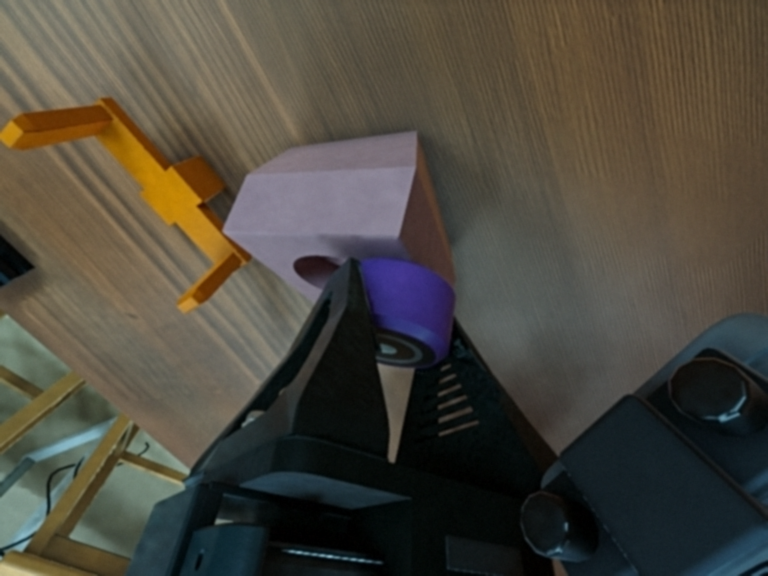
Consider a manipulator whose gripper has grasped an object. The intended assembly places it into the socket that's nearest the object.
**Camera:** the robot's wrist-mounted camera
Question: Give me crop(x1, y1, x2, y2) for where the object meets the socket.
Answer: crop(210, 0, 660, 450)
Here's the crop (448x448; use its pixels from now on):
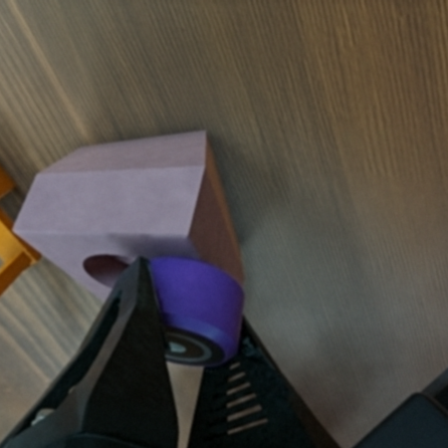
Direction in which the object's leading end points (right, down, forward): [0.21, -0.86, 0.47]
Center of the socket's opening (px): (134, 279)
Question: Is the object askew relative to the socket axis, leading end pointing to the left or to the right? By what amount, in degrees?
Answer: 0 degrees
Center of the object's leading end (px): (188, 284)
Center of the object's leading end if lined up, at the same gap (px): (132, 286)
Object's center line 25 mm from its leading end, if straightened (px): (174, 344)
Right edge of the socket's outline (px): (185, 293)
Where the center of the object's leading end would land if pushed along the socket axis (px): (189, 277)
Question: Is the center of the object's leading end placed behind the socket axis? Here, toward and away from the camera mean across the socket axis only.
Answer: No
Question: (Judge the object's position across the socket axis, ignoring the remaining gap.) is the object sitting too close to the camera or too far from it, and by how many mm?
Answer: too close to the camera, 19.5 mm
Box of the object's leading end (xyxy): [136, 253, 241, 309]
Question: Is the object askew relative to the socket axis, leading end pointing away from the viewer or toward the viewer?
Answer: Away
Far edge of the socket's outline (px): (133, 296)
